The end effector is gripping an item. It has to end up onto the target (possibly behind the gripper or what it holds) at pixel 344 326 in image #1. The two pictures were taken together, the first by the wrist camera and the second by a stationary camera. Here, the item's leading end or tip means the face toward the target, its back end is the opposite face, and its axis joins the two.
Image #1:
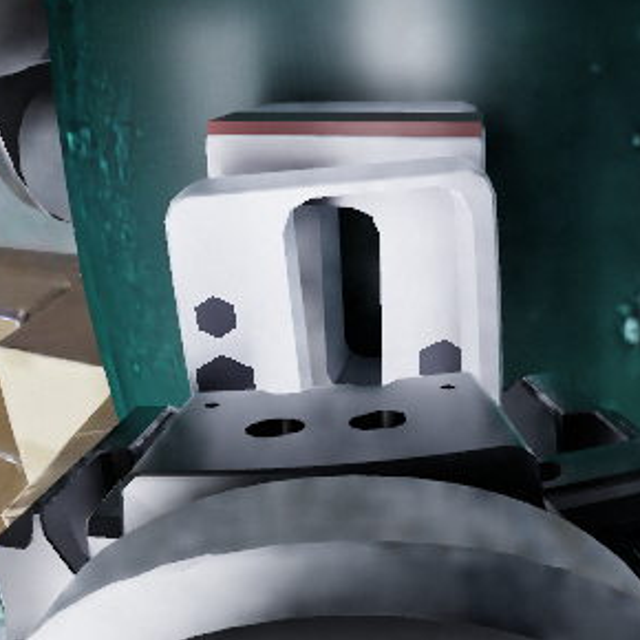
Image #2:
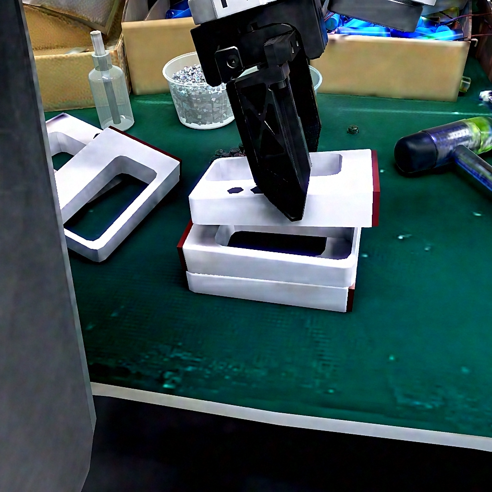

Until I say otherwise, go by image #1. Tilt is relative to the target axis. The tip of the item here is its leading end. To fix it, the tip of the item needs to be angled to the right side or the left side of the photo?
It needs to be angled to the right side.

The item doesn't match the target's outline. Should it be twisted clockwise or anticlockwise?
clockwise

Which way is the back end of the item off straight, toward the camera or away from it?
Toward the camera, by 9°.

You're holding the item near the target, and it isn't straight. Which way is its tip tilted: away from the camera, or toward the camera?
away

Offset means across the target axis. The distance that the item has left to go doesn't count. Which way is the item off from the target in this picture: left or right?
right

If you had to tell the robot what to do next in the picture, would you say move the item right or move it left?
I'd say move it left.

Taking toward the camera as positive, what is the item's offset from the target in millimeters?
-5.4 mm
